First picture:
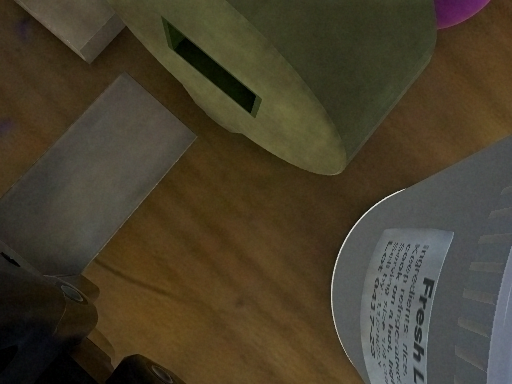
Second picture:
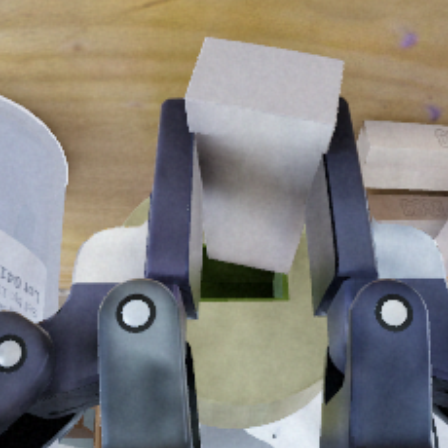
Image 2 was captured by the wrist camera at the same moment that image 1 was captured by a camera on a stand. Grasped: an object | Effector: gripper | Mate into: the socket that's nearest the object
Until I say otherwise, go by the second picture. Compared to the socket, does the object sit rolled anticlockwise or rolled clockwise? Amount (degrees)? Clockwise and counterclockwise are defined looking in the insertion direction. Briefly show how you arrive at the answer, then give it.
Across its leading end, its midline runs from [213, 236] to [293, 252]
Matched to the socket, that would run from [212, 244] to [293, 243]
So it's rolled about 13° clockwise
Answer: 13° clockwise
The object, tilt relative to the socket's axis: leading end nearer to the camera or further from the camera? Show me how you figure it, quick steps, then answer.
If it were straight, the object would be seen about 32° from end-on
It's seen about 21° from end-on
Its tail end leans 32 - 21 = 11° nearer to the camera, so its leading end points further from the camera
Answer: Further
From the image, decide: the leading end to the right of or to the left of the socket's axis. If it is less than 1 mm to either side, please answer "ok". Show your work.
Leading end at [253, 244], socket at [237, 271]
Gap along the axis ≈ 17.6 mm
Pushed straight in, it lands at [250, 272]
Its miss has a component of 12.8 px to the right
Scale that way ≈ 3.08 px/mm
Offset = 12.8 / 3.08 = 4.2 mm
Answer: Right
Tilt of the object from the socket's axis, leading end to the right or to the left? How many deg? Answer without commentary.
1° right
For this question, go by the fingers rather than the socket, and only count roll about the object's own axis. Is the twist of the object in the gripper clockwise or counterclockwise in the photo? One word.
clockwise
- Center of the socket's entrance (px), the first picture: [211, 71]
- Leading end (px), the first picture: [156, 110]
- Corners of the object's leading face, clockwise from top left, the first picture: [124, 69], [198, 136], [185, 145], [117, 85]
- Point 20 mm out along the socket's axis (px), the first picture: [163, 127]
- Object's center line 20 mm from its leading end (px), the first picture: [106, 166]
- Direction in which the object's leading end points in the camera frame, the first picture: [0.58, -0.76, 0.30]
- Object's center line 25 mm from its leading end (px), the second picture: [256, 208]
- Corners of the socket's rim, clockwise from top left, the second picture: [193, 247], [279, 246], [283, 297], [192, 298]
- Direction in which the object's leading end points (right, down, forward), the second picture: [0.00, 0.34, 0.94]
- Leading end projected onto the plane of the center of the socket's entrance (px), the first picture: [199, 60]
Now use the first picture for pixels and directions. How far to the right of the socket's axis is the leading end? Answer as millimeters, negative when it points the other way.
-4.1
